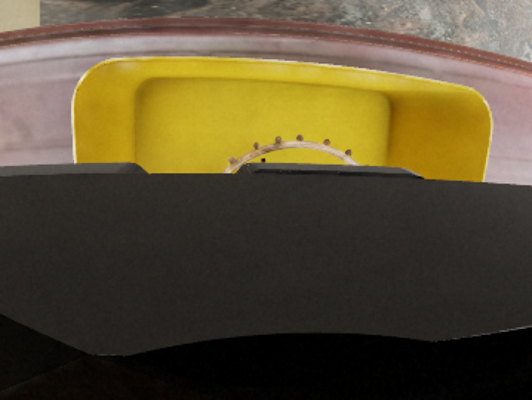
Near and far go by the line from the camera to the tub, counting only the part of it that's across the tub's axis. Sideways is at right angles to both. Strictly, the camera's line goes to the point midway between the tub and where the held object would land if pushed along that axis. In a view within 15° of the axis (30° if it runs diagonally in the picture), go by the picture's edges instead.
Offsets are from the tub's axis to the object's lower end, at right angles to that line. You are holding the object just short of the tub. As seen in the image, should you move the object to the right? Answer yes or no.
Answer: Yes
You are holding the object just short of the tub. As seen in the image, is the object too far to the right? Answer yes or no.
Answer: No
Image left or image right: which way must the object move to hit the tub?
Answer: Image right
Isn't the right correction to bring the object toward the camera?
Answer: Yes
